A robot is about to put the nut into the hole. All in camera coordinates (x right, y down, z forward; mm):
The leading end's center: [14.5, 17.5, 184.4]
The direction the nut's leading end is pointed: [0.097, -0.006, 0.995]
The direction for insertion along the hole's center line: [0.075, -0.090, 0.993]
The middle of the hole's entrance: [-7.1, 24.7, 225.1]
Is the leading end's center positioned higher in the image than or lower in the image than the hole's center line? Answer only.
Higher

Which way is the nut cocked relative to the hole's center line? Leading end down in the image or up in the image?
Down

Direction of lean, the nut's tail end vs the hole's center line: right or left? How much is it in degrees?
Left, 1.3°

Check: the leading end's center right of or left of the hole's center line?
Right
